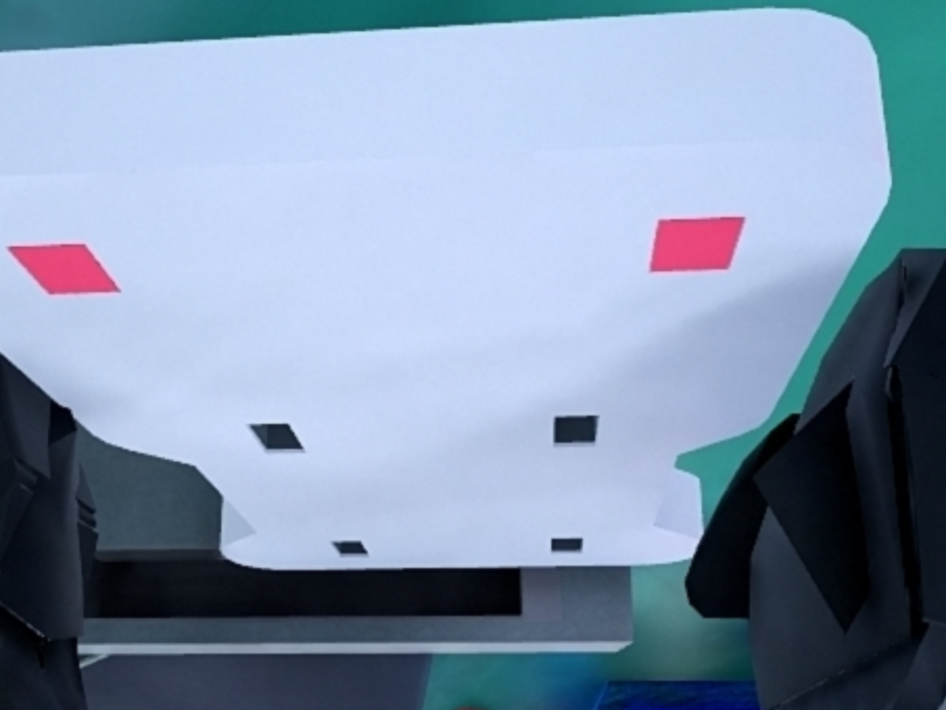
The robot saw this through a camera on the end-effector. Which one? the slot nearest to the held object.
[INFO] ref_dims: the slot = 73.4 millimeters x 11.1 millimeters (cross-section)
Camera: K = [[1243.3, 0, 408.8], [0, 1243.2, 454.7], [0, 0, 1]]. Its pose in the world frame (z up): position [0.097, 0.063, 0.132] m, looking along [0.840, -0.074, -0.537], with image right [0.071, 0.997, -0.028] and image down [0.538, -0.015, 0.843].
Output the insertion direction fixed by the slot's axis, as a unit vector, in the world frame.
[0.93, 0.00, -0.36]

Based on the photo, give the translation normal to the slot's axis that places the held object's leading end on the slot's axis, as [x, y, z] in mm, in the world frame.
[2.4, -27.5, 6.2]

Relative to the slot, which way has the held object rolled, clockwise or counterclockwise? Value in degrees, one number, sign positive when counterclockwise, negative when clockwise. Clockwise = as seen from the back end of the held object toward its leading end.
0

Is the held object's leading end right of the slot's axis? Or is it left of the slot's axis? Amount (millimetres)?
Right, 27.5 mm

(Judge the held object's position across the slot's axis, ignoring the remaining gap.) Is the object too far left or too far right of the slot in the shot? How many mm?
Right, 27.5 mm
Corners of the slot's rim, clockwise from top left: [73, 550], [521, 545], [522, 615], [69, 618]
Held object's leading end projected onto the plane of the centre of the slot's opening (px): [463, 540]
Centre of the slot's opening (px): [293, 582]

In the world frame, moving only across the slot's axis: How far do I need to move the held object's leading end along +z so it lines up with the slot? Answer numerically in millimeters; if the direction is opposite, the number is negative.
+6.2
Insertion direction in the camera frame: [0.08, 0.20, 0.98]

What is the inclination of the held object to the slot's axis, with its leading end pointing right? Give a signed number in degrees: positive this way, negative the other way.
+2

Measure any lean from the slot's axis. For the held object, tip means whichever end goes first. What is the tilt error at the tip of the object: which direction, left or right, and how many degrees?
Right, 2°

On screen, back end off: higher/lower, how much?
Higher, 6°

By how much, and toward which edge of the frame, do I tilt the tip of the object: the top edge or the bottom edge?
6° toward the top edge

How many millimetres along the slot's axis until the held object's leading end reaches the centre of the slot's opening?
Unclear from nearly end-on: probably 0 to 19 mm. A side view would help.
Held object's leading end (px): [463, 538]

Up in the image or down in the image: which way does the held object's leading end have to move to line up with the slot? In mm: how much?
Down, 6.6 mm
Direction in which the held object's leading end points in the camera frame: [0.10, 0.29, 0.95]
